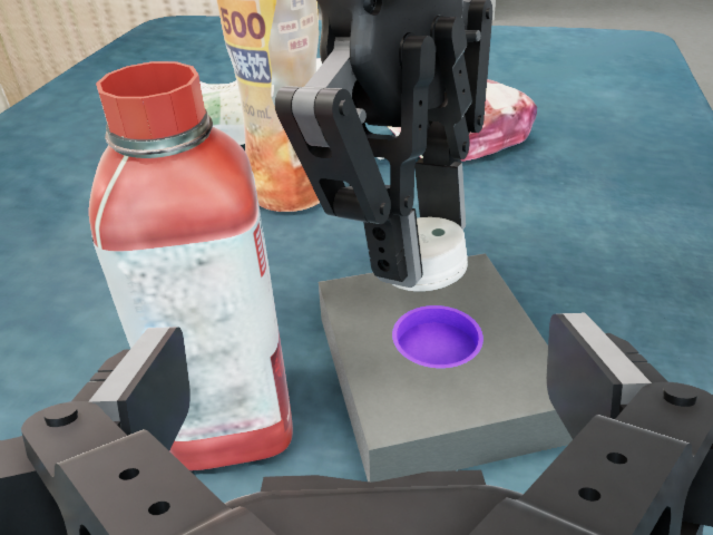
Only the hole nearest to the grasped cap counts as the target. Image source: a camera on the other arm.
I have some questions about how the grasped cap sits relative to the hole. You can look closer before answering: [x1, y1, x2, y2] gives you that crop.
[340, 160, 560, 380]
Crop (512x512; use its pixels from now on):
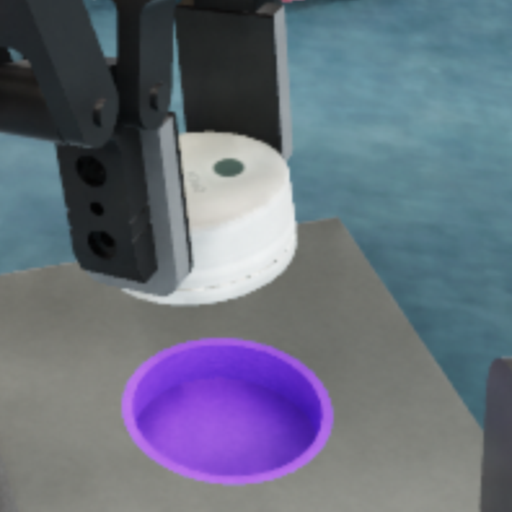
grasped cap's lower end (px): [199, 250]
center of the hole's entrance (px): [226, 407]
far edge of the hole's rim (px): [229, 345]
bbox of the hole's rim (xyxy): [132, 344, 322, 476]
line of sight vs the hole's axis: 47°
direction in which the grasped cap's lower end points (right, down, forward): [0.16, 0.84, 0.52]
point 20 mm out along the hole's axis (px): [230, 340]
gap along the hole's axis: 43.0 mm
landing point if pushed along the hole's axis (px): [192, 400]
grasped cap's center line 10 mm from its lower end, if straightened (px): [200, 211]
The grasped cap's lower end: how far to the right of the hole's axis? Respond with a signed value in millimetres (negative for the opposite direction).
-7.8
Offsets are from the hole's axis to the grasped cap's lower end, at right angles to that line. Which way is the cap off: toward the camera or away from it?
Away from the camera, 1.3 mm.
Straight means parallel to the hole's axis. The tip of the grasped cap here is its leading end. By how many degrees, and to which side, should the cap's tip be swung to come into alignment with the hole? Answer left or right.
8 degrees, left
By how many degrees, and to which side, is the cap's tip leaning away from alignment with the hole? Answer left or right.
8 degrees, right
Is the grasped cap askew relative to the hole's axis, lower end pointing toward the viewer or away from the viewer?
toward
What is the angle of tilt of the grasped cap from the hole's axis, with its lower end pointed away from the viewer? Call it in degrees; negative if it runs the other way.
-5
